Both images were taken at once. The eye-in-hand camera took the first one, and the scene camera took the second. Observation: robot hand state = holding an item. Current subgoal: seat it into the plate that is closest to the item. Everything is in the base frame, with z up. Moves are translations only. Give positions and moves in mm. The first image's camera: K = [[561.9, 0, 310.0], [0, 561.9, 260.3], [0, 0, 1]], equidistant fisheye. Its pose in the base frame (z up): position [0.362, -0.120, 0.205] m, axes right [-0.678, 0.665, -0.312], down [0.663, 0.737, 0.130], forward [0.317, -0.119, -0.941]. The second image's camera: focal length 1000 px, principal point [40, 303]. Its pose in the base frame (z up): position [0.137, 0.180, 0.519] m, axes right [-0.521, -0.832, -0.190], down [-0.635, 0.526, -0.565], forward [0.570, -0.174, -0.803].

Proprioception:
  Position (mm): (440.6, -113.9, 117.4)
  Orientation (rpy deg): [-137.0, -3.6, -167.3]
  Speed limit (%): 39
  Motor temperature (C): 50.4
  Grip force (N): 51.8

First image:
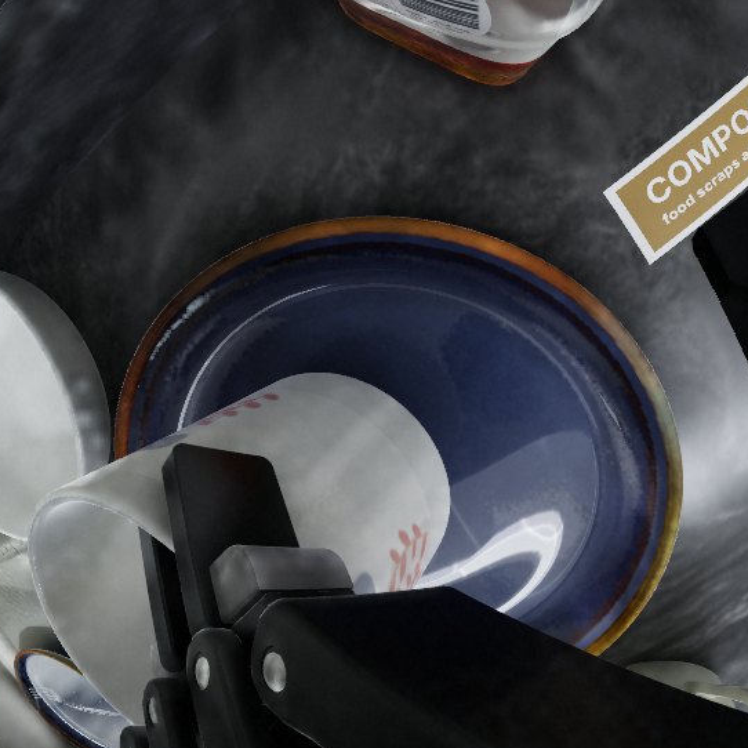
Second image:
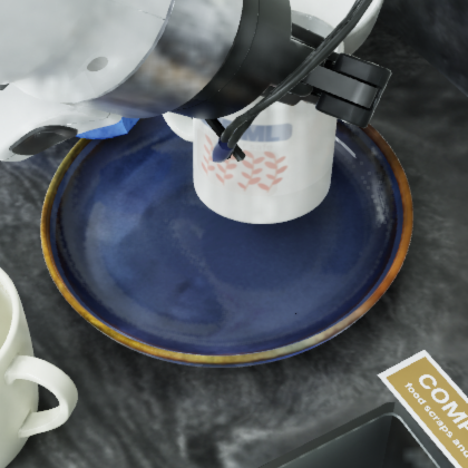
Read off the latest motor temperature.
50.4 C
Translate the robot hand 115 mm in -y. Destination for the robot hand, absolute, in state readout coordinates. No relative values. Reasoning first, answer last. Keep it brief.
Now at (440.6, -113.9, 117.4)
Move by (0.0, -115.0, 0.0)
x: 440.6 + 0.0 = 440.6
y: -113.9 - 115.0 = -228.9
z: 117.4 + 0.0 = 117.4
So: (440.6, -228.9, 117.4)
